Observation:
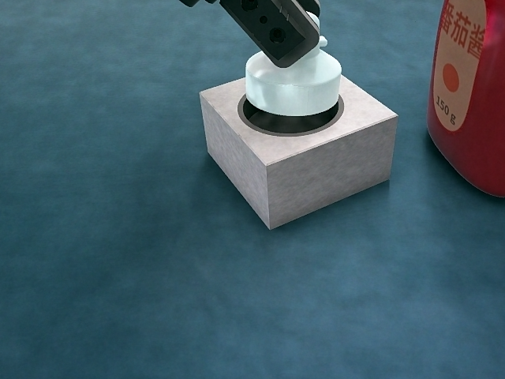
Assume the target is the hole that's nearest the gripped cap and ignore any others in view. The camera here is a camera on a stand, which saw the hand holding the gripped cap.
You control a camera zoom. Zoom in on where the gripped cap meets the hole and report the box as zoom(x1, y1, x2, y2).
zoom(180, 0, 390, 210)
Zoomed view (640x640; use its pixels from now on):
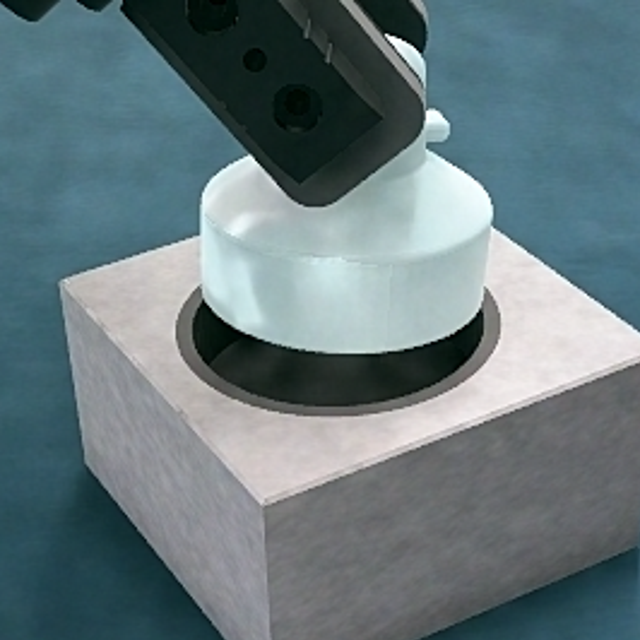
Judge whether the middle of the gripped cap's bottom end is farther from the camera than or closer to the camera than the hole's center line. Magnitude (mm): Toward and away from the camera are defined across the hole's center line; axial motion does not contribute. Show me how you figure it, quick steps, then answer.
Bottom at (341, 289), hole at (337, 321)
Gap along the axis ≈ 4.3 mm
Pushed straight in, it lands at (341, 313)
Its miss has a component of 8.0 px farther from the camera
Scale that way ≈ 3.61 px/mm
Offset = 8.0 / 3.61 = 2.2 mm
Final answer: farther, 2.2 mm
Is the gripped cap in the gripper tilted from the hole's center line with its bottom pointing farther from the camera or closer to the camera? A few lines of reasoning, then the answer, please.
Bottom at (341, 289)
10 mm back along its center line: (344, 226)
If it were straight, that would be at (340, 229)
The difference has a component of 3.4 px farther from the camera
At about 3.45 px/mm, that's 3.4 / 3.45 = 1.0 mm
Its back end leans asin(1.0 / 10) = 6° that way, so its bottom points closer to the camera
Final answer: closer
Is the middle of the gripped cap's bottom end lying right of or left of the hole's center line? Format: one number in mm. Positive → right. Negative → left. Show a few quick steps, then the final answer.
Bottom at (341, 289), hole at (337, 321)
Gap along the axis ≈ 4.3 mm
Pushed straight in, it lands at (341, 313)
Its miss has a component of 5.0 px right
Scale that way ≈ 6.67 px/mm
Offset = 5.0 / 6.67 = 0.7 mm
Final answer: +0.7
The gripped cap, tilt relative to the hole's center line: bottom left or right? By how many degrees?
left, 4 degrees
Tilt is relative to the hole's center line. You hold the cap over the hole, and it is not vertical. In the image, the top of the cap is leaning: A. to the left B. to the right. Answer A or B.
B
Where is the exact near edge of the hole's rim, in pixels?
(338, 406)
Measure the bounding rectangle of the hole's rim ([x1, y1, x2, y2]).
[191, 247, 483, 406]
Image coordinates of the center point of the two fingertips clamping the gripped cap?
(345, 80)
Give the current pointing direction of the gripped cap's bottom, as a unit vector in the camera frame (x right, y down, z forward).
[-0.01, 0.81, 0.58]
